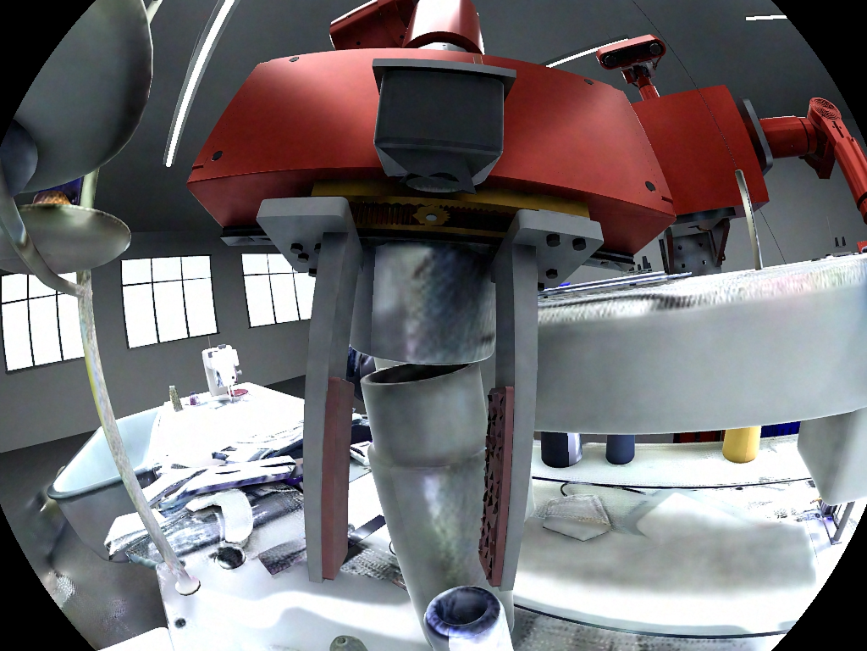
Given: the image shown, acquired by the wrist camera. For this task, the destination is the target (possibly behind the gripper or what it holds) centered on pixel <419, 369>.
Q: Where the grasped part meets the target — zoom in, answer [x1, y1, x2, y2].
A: [290, 160, 550, 420]
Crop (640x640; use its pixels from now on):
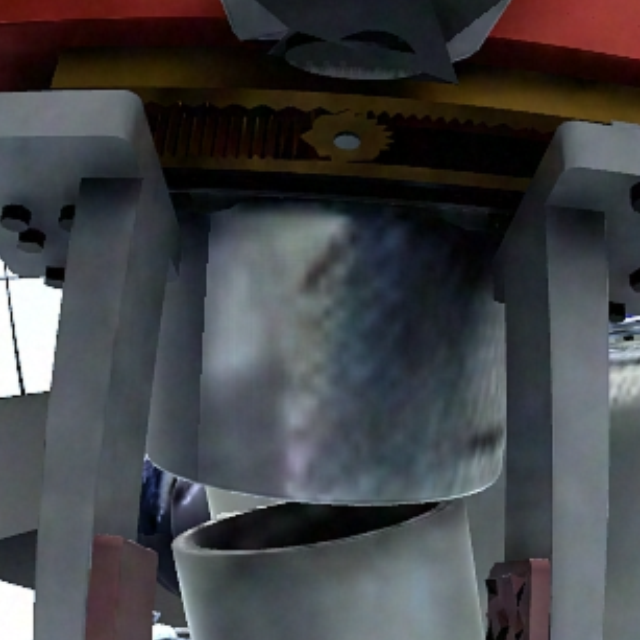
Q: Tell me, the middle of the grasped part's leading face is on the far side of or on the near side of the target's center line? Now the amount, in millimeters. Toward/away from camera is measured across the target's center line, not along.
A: 1 mm to the near side
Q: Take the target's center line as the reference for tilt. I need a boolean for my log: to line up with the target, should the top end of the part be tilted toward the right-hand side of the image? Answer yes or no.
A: no
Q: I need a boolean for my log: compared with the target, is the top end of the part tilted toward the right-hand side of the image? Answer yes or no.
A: yes
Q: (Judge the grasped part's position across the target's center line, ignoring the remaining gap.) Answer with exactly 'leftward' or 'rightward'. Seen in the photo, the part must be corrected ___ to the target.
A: leftward
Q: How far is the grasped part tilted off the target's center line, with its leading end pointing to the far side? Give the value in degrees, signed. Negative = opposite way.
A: +7
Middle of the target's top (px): (317, 516)
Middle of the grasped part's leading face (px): (322, 456)
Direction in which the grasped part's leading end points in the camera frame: [-0.07, 0.99, 0.15]
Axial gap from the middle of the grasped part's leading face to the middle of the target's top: 11 mm
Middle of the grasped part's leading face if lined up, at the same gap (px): (307, 458)
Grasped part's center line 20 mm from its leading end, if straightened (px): (303, 345)
